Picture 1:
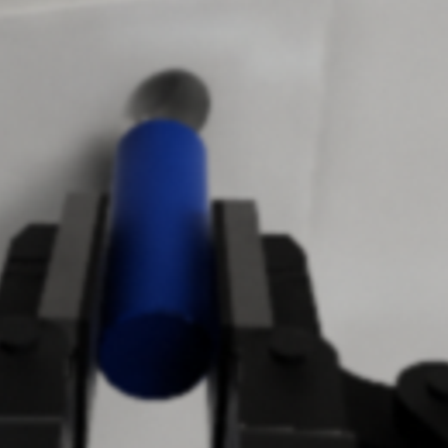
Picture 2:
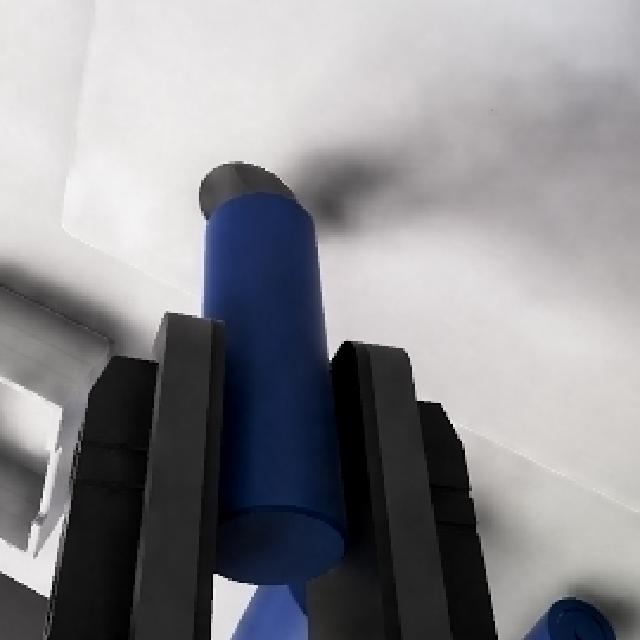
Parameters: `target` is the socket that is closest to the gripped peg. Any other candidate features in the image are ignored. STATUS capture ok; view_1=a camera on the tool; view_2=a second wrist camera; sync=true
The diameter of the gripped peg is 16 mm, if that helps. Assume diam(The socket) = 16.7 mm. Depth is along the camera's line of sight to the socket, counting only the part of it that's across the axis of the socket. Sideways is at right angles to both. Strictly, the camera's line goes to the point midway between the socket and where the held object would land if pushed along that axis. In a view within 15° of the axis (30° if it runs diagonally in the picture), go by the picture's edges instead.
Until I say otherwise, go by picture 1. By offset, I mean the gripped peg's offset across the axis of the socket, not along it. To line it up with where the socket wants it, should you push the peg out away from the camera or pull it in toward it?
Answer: Pull in

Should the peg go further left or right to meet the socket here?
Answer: right

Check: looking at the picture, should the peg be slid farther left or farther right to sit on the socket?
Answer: Farther right

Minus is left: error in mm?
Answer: -5 mm

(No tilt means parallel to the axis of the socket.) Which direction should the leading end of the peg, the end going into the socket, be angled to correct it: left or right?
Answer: left

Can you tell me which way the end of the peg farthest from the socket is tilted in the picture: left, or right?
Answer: Left
